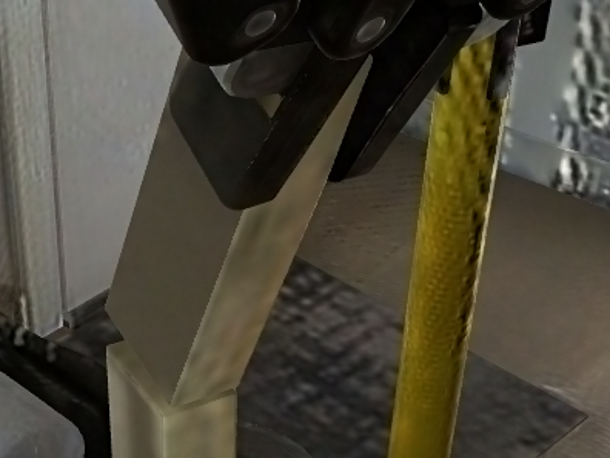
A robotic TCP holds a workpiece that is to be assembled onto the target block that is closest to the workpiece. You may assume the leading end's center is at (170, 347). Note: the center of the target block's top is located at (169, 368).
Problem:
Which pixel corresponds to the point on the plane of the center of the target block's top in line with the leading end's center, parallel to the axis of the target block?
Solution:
(170, 367)

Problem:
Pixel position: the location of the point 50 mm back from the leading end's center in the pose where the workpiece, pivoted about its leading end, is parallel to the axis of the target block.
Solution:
(165, 97)

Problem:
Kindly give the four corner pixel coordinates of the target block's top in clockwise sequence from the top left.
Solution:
(103, 344), (175, 322), (239, 392), (164, 418)

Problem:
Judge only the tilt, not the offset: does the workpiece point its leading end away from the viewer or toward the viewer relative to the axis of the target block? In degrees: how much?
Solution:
Away, 13 degrees

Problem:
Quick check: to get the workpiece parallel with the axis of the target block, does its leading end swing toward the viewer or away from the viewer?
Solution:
Toward

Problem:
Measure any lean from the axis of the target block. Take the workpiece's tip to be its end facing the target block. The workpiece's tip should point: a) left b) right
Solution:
b

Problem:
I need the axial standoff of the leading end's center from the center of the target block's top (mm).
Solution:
5 mm

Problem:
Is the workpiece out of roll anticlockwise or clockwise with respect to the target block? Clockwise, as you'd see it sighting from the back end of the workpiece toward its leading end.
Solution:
Anticlockwise

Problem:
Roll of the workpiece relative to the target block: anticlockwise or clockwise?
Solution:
Anticlockwise

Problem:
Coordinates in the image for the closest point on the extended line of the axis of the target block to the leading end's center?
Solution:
(169, 347)

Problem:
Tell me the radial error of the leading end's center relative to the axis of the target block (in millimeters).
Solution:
0 mm
